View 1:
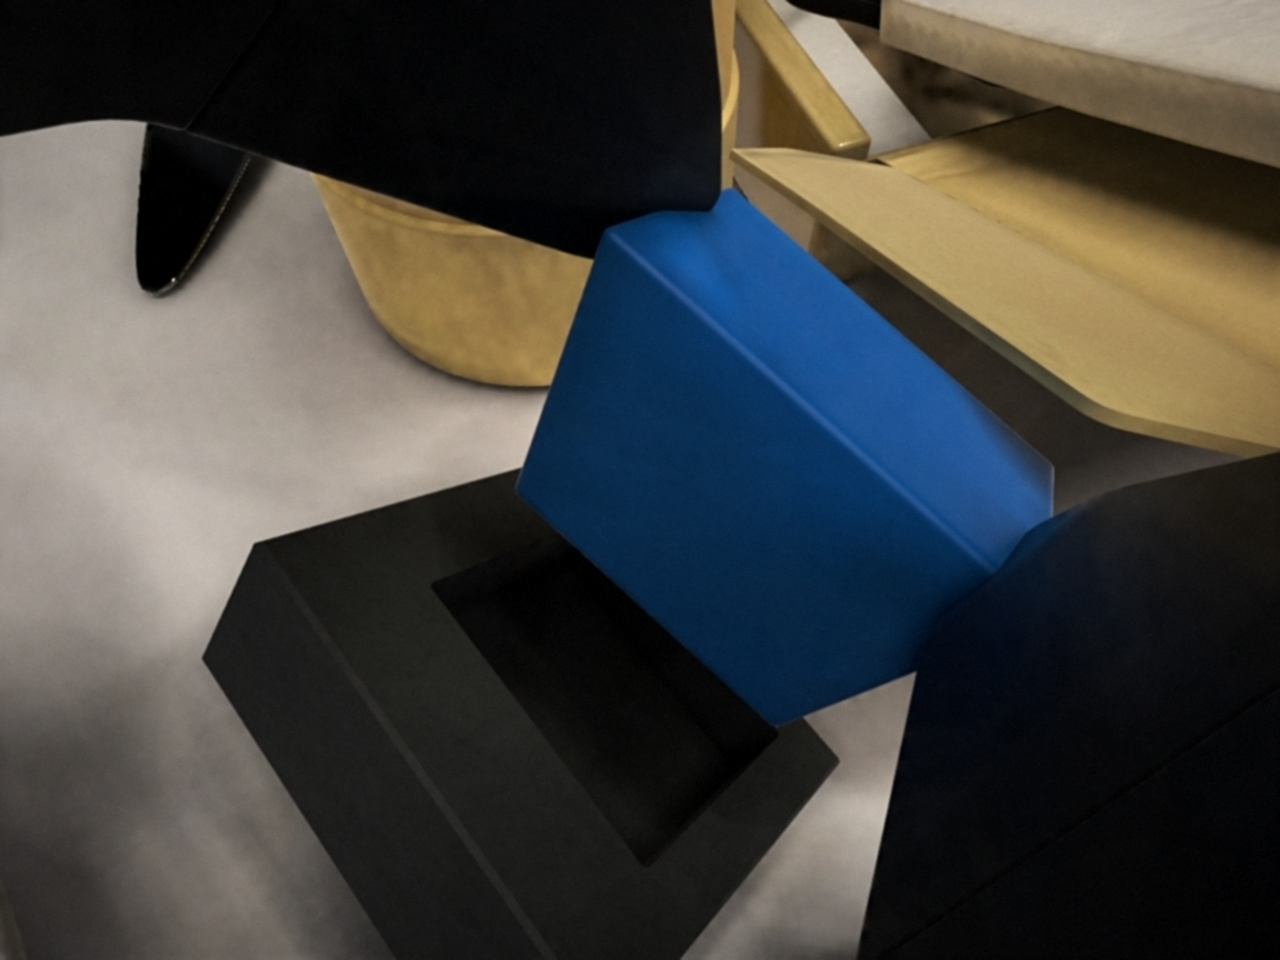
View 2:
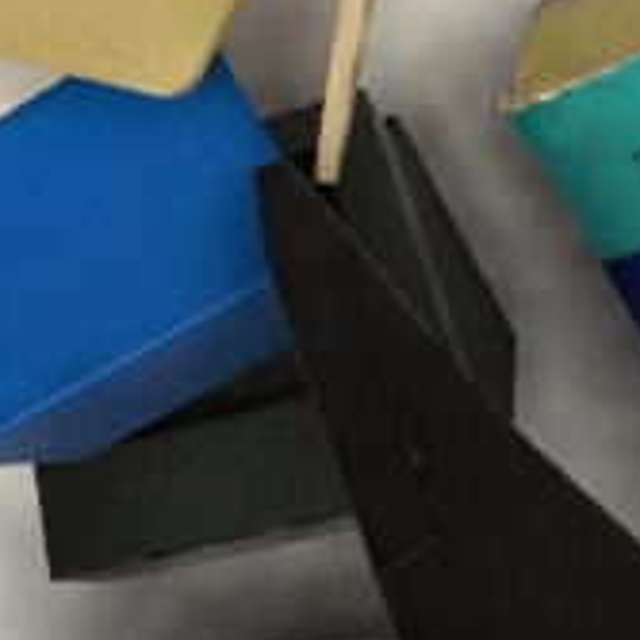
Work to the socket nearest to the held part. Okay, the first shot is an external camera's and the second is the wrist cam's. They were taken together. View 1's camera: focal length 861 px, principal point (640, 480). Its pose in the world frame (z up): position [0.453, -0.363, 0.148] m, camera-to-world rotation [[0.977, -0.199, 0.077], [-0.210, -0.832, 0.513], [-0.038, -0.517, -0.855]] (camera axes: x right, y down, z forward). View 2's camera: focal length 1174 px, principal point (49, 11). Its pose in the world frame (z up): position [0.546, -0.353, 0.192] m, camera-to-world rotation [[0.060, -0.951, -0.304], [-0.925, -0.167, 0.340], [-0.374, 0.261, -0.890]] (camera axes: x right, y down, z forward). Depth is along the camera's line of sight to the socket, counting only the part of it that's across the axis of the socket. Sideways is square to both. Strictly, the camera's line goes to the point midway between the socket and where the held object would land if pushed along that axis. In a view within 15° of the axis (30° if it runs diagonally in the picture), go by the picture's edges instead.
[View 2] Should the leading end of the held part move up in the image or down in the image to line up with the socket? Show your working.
Leading end at (147, 277), socket at (217, 294)
Gap along the axis ≈ 24.3 mm
Pushed straight in, it lands at (202, 311)
Its miss has a component of 15.8 px down in the image
Scale that way ≈ 6.79 px/mm
Offset = 15.8 / 6.79 = 2.3 mm
Final answer: up

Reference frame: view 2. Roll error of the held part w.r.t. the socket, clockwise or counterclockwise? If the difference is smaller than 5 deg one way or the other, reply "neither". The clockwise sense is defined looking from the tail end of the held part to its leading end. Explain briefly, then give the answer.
Across its leading end, its midline runs from (31, 343) to (266, 208)
Matched to the socket, that would run from (22, 312) to (279, 239)
So it's rolled about 14° counterclockwise
Final answer: counterclockwise

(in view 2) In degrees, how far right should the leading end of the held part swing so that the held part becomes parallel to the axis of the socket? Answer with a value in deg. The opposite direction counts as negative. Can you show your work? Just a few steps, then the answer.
Leading end at (147, 277)
20 mm back along its center line: (94, 243)
If it were straight, that would be at (89, 241)
The difference has a component of 5.1 px right
At about 7.87 px/mm, that's 5.1 / 7.87 = 0.6 mm
Its tail end leans asin(0.6 / 20) = 2° that way, so its leading end points left
Final answer: 2

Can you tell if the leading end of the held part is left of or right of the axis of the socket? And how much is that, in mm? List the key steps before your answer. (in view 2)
Leading end at (147, 277), socket at (217, 294)
Gap along the axis ≈ 24.3 mm
Pushed straight in, it lands at (202, 311)
Its miss has a component of 15.4 px left
Scale that way ≈ 6.46 px/mm
Offset = 15.4 / 6.46 = 2.4 mm
Final answer: left, 2.4 mm

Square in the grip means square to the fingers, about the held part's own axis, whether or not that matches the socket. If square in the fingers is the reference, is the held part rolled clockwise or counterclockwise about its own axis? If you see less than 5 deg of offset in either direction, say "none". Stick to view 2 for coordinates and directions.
counterclockwise

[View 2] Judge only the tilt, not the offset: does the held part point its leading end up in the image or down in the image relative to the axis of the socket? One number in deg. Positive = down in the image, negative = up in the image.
-1

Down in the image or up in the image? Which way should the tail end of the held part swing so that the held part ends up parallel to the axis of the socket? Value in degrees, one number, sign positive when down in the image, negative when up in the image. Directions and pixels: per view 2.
-1

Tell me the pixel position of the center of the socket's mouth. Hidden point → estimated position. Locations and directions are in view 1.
(616, 664)

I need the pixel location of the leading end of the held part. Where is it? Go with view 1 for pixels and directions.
(698, 538)

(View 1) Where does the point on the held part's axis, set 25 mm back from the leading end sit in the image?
(839, 390)

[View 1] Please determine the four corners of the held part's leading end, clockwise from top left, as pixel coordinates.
(507, 490), (640, 392), (846, 575), (775, 734)

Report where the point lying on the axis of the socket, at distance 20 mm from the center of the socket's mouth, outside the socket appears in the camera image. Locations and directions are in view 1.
(701, 573)

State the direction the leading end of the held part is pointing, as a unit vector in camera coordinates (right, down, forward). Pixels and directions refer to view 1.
[-0.53, 0.64, 0.56]

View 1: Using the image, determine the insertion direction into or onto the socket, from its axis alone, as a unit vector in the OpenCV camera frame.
[-0.52, 0.66, 0.54]

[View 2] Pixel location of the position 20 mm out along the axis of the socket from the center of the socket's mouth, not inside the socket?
(174, 265)

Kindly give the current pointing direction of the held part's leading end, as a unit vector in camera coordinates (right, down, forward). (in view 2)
[0.38, 0.39, 0.84]

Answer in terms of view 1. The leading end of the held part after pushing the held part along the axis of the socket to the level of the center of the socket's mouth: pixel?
(595, 653)
